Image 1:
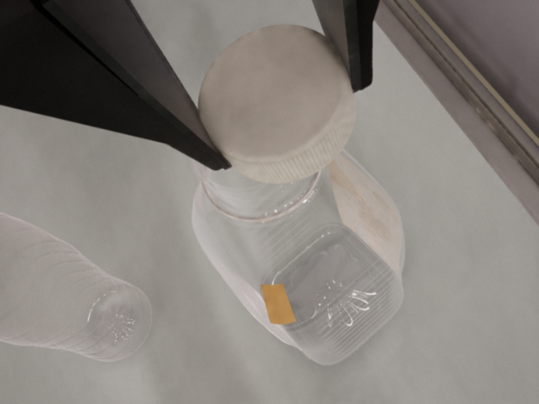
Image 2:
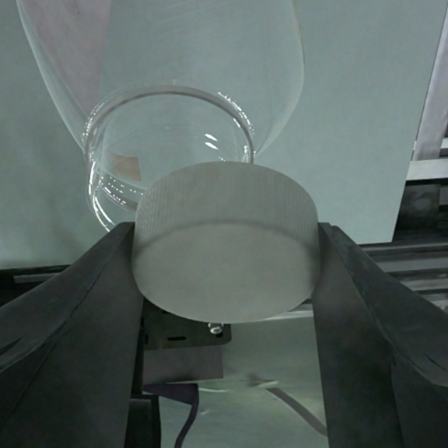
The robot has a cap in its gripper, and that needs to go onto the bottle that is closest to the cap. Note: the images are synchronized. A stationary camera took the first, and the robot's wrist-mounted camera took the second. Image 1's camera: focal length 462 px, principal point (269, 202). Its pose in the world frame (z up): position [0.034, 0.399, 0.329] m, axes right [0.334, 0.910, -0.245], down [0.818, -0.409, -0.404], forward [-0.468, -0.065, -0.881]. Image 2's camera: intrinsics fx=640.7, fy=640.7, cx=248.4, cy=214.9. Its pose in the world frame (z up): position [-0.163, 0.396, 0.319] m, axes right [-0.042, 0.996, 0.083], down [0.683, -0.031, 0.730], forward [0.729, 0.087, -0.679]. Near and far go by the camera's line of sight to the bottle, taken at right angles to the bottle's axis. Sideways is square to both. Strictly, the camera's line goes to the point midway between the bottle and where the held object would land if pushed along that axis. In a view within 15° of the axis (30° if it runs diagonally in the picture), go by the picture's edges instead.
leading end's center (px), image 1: (283, 116)
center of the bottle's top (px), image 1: (245, 138)
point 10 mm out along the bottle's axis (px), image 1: (236, 120)
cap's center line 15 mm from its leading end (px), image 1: (269, 90)
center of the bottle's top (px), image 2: (170, 203)
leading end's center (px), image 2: (227, 222)
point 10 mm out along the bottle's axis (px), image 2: (170, 235)
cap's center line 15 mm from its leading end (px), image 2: (226, 275)
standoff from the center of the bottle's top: 0.0048 m
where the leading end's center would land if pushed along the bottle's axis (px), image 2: (226, 208)
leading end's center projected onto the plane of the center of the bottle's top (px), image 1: (287, 125)
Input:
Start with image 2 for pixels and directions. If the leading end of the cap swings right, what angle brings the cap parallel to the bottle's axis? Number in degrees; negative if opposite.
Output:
-4
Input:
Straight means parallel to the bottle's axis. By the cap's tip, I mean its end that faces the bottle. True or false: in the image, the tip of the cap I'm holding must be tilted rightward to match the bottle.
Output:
False
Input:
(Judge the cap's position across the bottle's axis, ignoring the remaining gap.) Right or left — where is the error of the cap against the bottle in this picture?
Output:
Right
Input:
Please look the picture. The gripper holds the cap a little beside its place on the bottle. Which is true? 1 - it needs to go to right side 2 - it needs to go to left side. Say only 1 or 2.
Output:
2
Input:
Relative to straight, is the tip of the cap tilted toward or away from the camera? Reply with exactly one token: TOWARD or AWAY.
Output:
TOWARD
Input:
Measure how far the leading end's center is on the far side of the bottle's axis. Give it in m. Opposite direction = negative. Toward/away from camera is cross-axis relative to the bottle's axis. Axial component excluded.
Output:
0.0023
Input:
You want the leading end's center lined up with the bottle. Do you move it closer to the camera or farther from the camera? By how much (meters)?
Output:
closer, 0.0023 m
